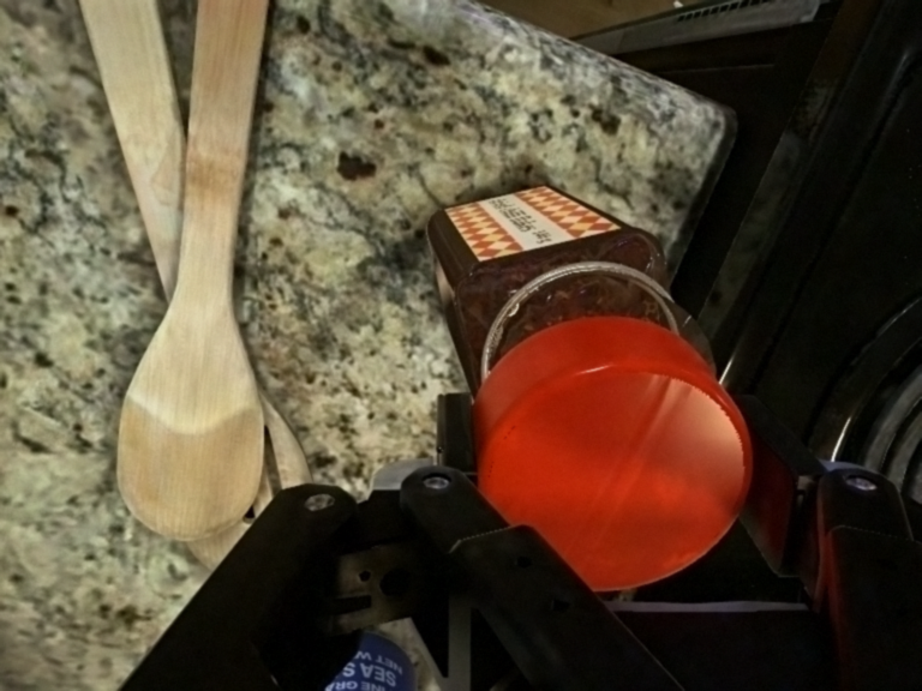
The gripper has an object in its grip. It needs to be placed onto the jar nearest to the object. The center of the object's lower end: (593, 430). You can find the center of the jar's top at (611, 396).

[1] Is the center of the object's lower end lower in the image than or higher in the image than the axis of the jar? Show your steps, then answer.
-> Leading end at (593, 430), jar at (611, 396)
Gap along the axis ≈ 6.3 mm
Pushed straight on, it lands at (585, 418)
Its miss has a component of 21.2 px toward the bottom of the picture
Scale that way ≈ 4.01 px/mm
Offset = 21.2 / 4.01 = 5.3 mm
=> Lower

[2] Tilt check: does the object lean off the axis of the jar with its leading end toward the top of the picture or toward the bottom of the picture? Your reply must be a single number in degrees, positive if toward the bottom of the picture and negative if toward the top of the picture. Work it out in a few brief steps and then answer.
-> Leading end at (593, 430)
20 mm back along its center line: (613, 482)
If it were straight, that would be at (622, 472)
The difference has a component of 9.2 px toward the bottom of the picture
At about 4.51 px/mm, that's 9.2 / 4.51 = 2.0 mm
Its rear end leans asin(2.0 / 20) = 6° that way, so its leading end points toward the top of the picture
=> -6

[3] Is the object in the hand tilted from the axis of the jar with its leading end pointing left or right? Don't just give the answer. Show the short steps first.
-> Leading end at (593, 430)
20 mm back along its center line: (613, 482)
If it were straight, that would be at (622, 472)
The difference has a component of 8.4 px left
At about 4.9 px/mm, that's 8.4 / 4.9 = 1.7 mm
Its rear end leans asin(1.7 / 20) = 5° that way, so its leading end points right
=> Right

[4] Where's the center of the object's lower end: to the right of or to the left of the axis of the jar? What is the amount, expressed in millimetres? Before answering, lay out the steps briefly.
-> Leading end at (593, 430), jar at (611, 396)
Gap along the axis ≈ 6.3 mm
Pushed straight on, it lands at (585, 418)
Its miss has a component of 24.7 px left
Scale that way ≈ 4.23 px/mm
Offset = 24.7 / 4.23 = 5.8 mm
=> Left, 5.8 mm

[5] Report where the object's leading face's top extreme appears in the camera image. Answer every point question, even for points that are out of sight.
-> (603, 312)

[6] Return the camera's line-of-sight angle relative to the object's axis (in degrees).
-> 33°
